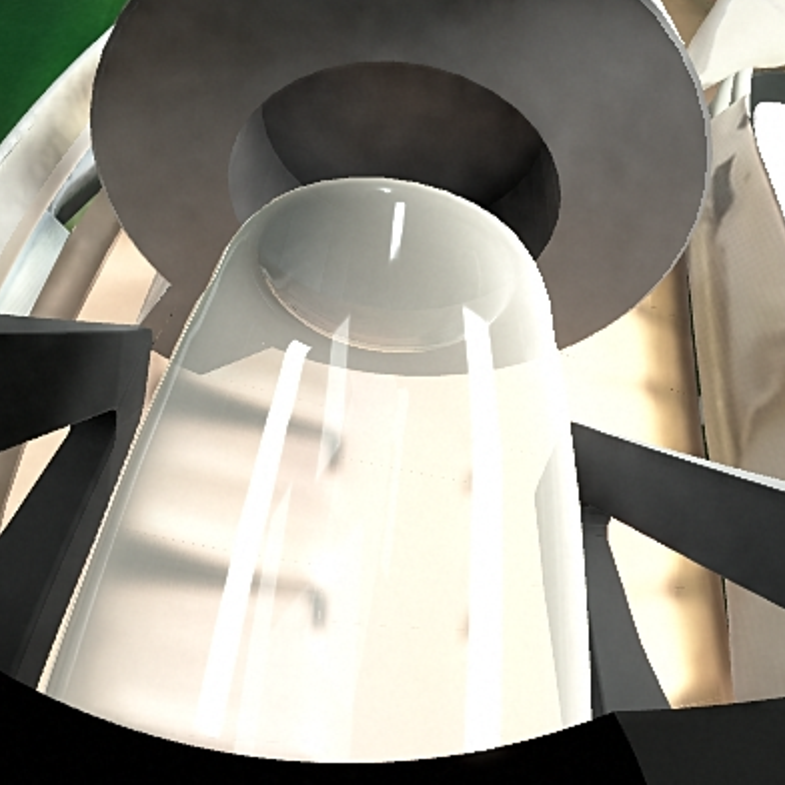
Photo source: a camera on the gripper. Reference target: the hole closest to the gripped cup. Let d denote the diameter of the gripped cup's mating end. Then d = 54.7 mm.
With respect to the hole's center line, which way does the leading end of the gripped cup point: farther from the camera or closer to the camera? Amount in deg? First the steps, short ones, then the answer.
If it were straight, the gripped cup would be seen about 50° from end-on
It's seen about 53° from end-on
Its tail end leans 53 - 50 = 3° farther from the camera, so its leading end points closer to the camera
Final answer: 3 degrees closer
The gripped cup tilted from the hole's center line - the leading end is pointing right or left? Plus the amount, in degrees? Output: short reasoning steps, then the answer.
Leading end at (385, 277)
50 mm back along its center line: (336, 604)
If it were straight, that would be at (343, 601)
The difference has a component of 6.5 px left
At about 8.4 px/mm, that's 6.5 / 8.4 = 0.8 mm
Its tail end leans asin(0.8 / 50) = 1° that way, so its leading end points right
Final answer: 1 degree right
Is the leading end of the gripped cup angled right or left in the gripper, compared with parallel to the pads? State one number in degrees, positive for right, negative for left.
0
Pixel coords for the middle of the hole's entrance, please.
(391, 206)
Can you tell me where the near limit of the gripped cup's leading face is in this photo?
(399, 171)
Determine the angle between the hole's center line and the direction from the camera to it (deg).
43
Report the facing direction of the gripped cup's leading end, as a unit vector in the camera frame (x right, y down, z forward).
[0.12, -0.79, 0.60]
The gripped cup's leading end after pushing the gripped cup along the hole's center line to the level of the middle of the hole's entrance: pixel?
(394, 207)
